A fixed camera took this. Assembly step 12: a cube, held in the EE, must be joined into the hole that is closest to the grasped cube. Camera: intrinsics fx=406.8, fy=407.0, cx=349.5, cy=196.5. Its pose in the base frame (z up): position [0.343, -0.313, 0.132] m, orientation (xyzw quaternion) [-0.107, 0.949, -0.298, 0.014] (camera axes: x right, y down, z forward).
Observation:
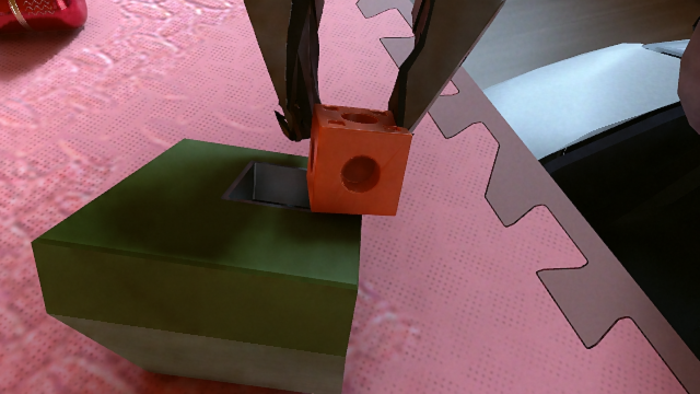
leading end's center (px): [348, 195]
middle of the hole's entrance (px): [288, 184]
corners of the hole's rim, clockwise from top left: [254, 162], [337, 174], [328, 212], [227, 197]
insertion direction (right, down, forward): [-0.14, 0.90, 0.42]
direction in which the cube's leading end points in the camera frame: [-0.13, 0.89, 0.43]
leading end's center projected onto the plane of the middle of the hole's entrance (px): [347, 203]
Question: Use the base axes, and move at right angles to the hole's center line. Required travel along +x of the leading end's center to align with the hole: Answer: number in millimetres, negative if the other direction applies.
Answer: 17
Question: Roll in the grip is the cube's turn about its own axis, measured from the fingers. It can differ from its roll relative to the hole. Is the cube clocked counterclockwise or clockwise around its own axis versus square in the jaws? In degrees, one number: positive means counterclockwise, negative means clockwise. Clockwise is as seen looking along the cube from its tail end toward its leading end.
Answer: 11
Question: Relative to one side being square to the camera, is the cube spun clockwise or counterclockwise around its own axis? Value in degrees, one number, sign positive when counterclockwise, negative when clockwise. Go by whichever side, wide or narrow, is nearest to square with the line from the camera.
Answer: 12
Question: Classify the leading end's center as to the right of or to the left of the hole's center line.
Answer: right
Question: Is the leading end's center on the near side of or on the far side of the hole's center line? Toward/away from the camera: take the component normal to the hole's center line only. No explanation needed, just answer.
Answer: near side
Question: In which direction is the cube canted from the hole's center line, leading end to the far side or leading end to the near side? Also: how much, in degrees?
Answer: 0 deg
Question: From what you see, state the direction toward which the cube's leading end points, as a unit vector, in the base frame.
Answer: [0.00, 0.50, -0.86]
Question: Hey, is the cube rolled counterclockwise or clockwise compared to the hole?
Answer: counterclockwise
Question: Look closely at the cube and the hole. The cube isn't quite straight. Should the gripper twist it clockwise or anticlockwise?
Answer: clockwise
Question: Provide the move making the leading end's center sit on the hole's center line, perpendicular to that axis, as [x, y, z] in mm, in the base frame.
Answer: [16.6, -3.5, -2.1]
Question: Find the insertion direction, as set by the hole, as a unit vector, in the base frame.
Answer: [0.00, 0.51, -0.86]
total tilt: 1 deg
